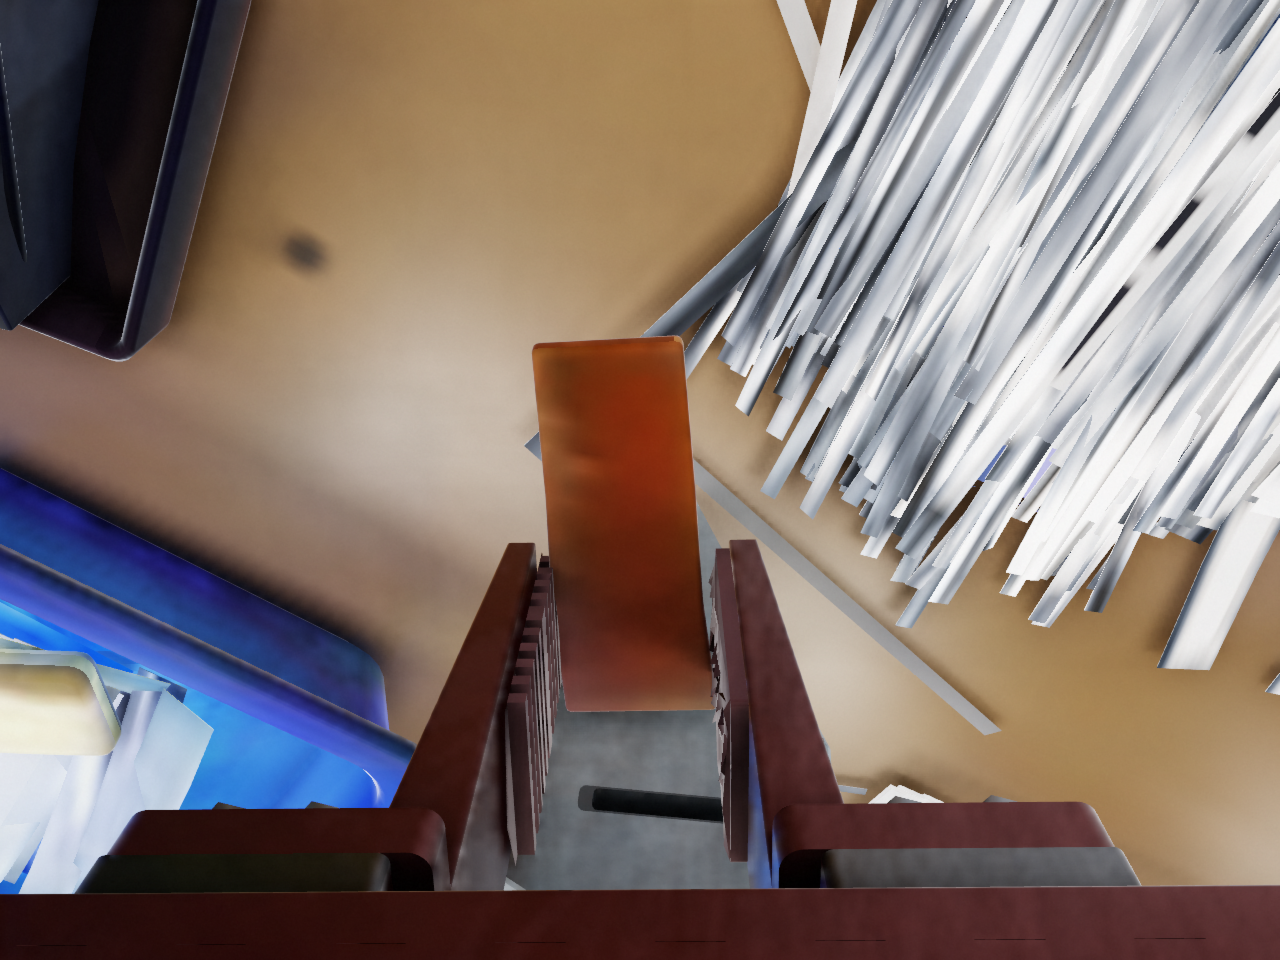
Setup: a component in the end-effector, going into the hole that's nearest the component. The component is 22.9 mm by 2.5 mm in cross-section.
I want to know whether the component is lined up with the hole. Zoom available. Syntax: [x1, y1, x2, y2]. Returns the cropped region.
[360, 210, 1110, 960]
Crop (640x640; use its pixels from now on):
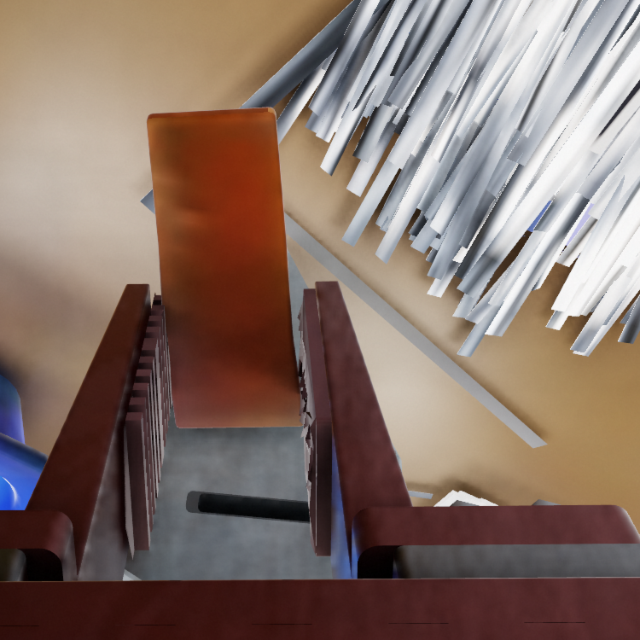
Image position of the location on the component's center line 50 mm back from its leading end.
[218, 198]
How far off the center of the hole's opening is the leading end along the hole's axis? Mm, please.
11.7 mm
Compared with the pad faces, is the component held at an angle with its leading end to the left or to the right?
right
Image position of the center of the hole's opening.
[266, 508]
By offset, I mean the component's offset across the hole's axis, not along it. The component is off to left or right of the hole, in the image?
Left
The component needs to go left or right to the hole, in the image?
Right
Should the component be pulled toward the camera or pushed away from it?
pulled
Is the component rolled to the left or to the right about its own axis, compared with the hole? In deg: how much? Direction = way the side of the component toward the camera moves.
right, 2°
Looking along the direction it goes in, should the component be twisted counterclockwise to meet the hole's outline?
No.
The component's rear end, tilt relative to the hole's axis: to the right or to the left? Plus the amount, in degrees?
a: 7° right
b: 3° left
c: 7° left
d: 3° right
c
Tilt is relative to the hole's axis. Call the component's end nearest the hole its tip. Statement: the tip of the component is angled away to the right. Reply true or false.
true
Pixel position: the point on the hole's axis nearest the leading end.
[272, 466]
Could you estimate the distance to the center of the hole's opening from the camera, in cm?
19.6 cm
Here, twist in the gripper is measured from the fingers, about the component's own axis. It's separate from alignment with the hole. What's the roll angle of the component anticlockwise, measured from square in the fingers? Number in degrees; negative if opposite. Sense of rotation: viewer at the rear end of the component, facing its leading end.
-1
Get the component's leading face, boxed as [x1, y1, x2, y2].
[175, 417, 304, 430]
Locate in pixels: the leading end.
[240, 424]
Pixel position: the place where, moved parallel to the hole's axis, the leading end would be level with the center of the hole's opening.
[236, 466]
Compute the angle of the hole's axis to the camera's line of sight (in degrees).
37°
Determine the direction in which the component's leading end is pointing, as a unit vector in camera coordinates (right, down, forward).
[0.07, 0.79, 0.62]
